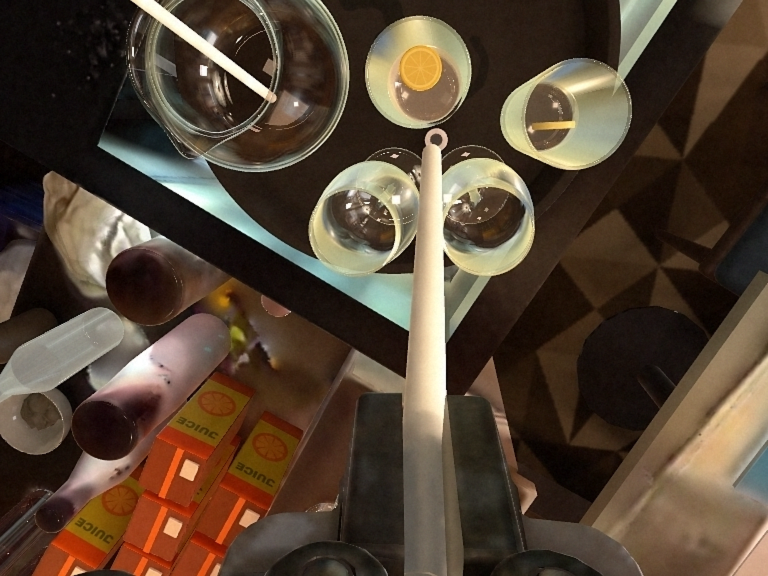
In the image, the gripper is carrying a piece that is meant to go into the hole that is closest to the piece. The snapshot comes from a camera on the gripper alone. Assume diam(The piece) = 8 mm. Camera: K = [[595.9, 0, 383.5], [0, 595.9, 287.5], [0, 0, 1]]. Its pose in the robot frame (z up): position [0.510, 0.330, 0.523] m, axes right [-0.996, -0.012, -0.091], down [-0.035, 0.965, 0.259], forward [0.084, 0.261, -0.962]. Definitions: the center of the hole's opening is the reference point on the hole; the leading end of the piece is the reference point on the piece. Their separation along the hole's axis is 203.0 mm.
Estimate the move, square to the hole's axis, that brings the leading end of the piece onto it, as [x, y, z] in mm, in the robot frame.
[-0.5, -1.5, 0.0]
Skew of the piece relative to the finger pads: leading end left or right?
right
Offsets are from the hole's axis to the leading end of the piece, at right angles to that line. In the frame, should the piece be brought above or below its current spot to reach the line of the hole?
Above
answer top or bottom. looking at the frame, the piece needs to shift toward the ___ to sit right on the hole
top
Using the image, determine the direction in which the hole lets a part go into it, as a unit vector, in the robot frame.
[0.00, 0.00, -1.00]
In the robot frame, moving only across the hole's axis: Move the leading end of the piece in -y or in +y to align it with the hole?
-y
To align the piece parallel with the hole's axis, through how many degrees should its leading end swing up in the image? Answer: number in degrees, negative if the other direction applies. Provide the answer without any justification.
-14
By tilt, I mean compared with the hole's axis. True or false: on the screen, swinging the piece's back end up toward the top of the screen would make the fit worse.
False
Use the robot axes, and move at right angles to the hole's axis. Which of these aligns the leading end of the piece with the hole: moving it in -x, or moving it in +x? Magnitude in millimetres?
-x, 0.5 mm
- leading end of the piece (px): (431, 153)
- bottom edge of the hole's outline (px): (436, 146)
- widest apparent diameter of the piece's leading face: 19 px
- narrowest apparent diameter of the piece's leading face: 18 px
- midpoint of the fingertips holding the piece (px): (419, 446)
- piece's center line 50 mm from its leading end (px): (430, 194)
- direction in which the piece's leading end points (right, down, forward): [0.08, -0.49, 0.87]
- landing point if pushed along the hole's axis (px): (435, 142)
